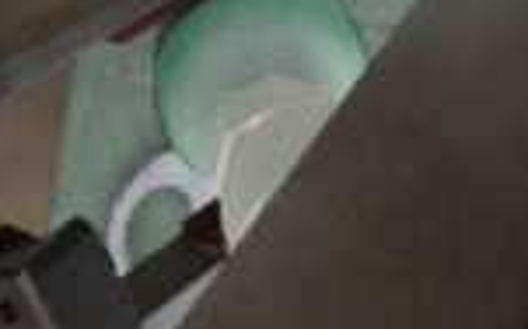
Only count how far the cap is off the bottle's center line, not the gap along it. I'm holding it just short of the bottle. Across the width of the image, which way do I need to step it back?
To the left.
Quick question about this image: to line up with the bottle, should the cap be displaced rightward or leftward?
It should be displaced leftward.
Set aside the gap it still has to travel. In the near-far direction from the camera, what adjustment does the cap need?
Move it farther from the camera.
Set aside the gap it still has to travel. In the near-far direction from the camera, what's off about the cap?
It's too near the camera.
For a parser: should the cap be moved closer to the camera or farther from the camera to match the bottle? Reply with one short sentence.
It should be moved farther from the camera.
